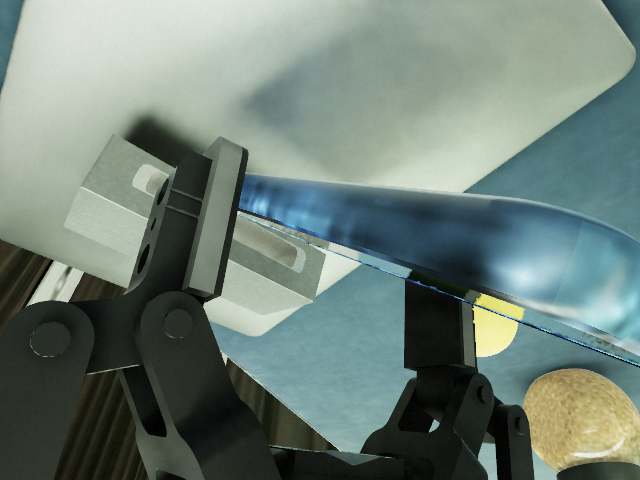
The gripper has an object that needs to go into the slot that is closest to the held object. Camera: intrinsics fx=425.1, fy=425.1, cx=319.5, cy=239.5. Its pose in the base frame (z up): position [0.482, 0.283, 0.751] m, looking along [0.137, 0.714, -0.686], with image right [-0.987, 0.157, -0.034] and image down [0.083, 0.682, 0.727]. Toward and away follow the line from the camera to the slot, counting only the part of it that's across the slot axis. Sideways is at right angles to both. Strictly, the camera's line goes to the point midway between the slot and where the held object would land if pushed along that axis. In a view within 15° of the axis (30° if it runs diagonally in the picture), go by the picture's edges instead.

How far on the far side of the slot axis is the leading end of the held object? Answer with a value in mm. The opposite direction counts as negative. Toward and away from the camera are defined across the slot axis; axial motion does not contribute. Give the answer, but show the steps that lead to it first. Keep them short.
Leading end at (252, 210), slot at (228, 222)
Gap along the axis ≈ 15.9 mm
Pushed straight in, it lands at (237, 220)
Its miss has a component of 7.6 px farther from the camera
Scale that way ≈ 1.85 px/mm
Offset = 7.6 / 1.85 = 4.1 mm
=> 4.1

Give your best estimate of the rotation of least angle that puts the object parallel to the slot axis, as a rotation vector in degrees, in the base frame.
[18, -18, 4]

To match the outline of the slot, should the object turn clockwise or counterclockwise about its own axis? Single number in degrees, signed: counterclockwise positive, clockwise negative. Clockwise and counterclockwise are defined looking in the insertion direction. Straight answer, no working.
-8

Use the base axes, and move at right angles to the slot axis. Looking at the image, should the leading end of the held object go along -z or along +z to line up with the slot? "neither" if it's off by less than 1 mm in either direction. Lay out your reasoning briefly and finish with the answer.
Move down in the image ≈ -1.5 mm, along [-0.47, 0.75, 0.47]
Move farther from the camera ≈ -4.1 mm, along [-0.54, 0.18, -0.82]
z: -1.5 × 0.47 + -4.1 × -0.82 = 2.7 mm
=> +z

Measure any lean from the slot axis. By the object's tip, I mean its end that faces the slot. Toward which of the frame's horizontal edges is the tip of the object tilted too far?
Toward the top edge

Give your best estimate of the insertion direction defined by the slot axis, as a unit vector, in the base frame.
[0.70, 0.64, -0.32]

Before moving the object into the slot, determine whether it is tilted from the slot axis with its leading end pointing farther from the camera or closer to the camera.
farther

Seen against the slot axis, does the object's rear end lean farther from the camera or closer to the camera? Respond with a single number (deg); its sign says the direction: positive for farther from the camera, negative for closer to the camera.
-20

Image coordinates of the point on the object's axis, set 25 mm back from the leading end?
(274, 216)

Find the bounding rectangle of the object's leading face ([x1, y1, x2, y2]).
[176, 170, 315, 243]

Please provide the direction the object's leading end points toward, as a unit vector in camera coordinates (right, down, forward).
[-0.49, -0.17, 0.86]

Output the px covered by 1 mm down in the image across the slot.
2.2

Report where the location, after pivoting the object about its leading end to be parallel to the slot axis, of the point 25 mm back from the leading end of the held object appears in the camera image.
(281, 190)
